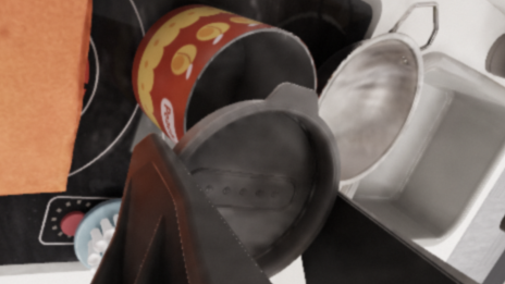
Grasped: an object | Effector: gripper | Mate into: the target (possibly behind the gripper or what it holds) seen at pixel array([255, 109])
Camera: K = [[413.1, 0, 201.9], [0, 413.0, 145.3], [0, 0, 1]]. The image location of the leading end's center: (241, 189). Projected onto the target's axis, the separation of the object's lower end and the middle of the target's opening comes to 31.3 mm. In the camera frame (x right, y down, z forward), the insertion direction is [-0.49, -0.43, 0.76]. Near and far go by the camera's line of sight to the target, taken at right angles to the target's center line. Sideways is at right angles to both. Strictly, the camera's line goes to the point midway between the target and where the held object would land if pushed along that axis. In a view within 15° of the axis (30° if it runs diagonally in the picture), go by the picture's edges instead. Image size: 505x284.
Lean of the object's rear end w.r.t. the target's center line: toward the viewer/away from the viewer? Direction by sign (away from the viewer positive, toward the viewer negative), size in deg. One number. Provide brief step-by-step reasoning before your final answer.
If it were straight, the object would be seen about 49° from end-on
It's seen about 42° from end-on
Its rear end leans 49 - 42 = 7° toward the viewer, so its leading end points away from the viewer
Final answer: -7

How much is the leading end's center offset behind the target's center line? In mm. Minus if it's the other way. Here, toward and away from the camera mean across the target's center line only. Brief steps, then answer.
Leading end at (241, 189), target at (255, 109)
Gap along the axis ≈ 31.3 mm
Pushed straight in, it lands at (195, 147)
Its miss has a component of 25.2 px toward the viewer
Scale that way ≈ 1.9 px/mm
Offset = 25.2 / 1.9 = 13.3 mm
Final answer: -13.3

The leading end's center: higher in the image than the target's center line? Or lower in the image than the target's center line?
lower
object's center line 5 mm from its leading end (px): (249, 196)
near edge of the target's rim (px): (206, 67)
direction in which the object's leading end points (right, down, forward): [-0.42, -0.37, 0.83]
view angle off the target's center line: 44°
